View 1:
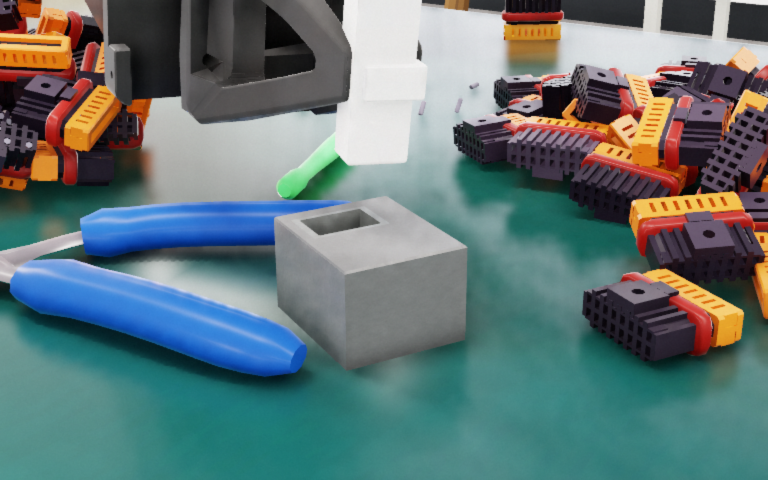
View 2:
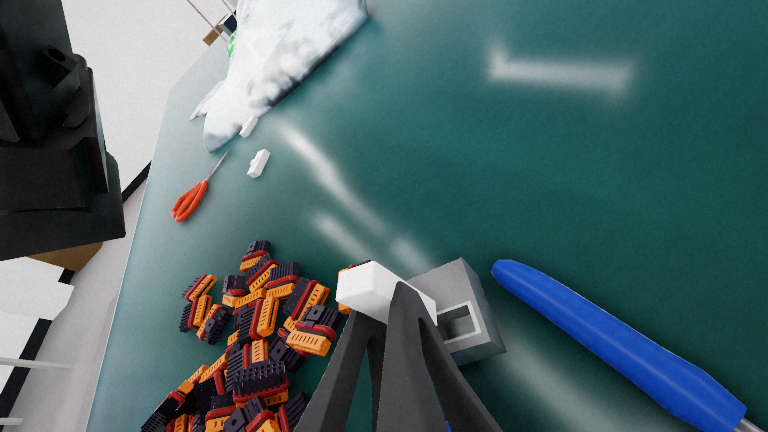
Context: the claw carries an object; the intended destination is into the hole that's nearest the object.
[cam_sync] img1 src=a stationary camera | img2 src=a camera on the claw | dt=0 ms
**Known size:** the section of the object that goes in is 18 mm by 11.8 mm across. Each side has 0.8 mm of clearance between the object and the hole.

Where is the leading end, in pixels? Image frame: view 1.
(370, 158)
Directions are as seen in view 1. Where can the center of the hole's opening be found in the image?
(340, 221)
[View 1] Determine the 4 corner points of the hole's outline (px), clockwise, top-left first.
(299, 220), (359, 208), (381, 223), (319, 235)
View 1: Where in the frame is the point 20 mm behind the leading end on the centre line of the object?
(375, 90)
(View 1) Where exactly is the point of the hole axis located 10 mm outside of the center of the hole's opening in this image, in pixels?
(339, 189)
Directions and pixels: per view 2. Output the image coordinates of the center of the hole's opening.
(453, 323)
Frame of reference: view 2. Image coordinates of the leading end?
(420, 317)
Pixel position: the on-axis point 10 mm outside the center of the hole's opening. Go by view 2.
(445, 318)
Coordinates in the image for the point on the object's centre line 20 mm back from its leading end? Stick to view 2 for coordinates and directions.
(396, 304)
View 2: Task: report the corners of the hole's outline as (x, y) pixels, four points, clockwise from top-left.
(432, 316), (467, 304), (476, 331), (439, 342)
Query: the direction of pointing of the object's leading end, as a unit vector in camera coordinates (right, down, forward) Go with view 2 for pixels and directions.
[0.60, 0.51, 0.62]
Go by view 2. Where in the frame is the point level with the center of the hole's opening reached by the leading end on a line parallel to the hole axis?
(436, 326)
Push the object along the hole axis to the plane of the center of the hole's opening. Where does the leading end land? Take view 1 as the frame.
(370, 217)
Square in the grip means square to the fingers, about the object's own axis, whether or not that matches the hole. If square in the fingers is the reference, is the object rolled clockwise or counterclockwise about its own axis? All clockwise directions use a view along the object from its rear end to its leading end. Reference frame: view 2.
Clockwise
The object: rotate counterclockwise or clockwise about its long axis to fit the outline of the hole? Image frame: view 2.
Counterclockwise
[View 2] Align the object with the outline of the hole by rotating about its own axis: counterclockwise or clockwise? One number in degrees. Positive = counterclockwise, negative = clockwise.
+9
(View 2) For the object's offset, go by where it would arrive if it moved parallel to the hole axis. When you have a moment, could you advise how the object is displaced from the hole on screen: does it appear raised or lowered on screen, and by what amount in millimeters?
Lowered, 5.7 mm
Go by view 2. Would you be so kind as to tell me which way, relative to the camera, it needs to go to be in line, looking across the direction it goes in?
Toward the camera
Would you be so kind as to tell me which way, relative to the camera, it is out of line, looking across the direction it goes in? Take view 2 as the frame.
Away from the camera
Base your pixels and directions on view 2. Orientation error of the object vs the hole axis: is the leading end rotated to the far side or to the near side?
Near side
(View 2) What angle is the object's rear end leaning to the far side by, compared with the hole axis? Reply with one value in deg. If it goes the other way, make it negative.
+5
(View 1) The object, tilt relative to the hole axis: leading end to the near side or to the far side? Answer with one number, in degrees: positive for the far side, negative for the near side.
+1
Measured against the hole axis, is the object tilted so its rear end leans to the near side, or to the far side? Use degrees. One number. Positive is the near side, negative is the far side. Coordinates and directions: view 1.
+1
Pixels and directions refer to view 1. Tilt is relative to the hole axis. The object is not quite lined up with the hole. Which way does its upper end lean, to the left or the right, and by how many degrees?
To the right, 5°
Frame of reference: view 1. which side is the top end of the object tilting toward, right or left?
right
